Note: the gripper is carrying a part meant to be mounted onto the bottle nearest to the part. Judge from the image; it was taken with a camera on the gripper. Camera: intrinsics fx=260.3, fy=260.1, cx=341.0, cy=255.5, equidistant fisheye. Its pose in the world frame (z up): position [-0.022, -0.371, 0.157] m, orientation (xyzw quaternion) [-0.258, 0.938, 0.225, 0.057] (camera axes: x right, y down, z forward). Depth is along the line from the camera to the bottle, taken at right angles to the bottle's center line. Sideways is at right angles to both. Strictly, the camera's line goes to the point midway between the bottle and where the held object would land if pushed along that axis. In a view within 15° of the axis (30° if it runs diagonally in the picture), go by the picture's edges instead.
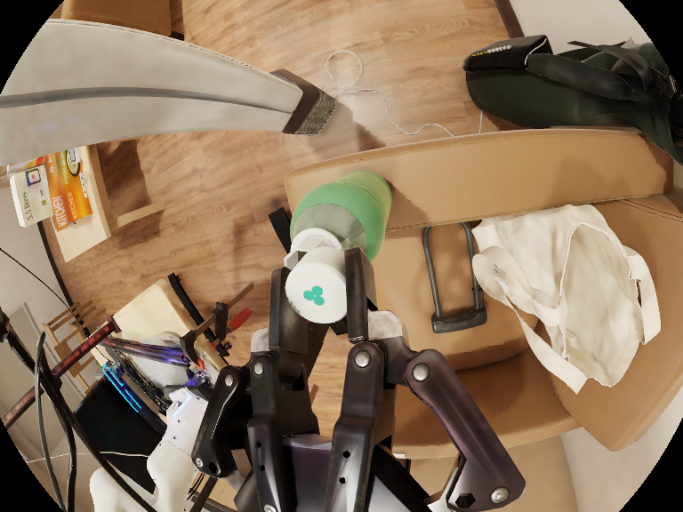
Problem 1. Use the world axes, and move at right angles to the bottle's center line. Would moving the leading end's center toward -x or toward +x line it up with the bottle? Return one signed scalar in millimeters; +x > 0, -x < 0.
12
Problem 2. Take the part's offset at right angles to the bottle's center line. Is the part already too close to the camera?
Yes
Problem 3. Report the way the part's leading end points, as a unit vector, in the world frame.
[0.01, 0.02, -1.00]
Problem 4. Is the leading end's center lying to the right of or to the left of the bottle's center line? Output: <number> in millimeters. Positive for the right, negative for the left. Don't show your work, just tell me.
11
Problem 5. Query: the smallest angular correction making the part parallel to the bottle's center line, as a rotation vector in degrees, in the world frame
[-1, 1, 0]
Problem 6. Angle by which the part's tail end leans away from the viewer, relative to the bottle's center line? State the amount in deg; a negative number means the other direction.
-1
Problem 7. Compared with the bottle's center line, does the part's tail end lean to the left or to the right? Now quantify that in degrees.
1 degree right
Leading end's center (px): (328, 276)
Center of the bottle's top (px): (304, 269)
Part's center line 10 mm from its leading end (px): (322, 286)
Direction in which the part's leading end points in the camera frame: [0.20, -0.39, 0.90]
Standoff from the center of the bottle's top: 5 mm
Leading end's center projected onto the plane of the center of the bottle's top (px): (330, 271)
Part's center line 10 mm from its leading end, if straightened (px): (322, 286)
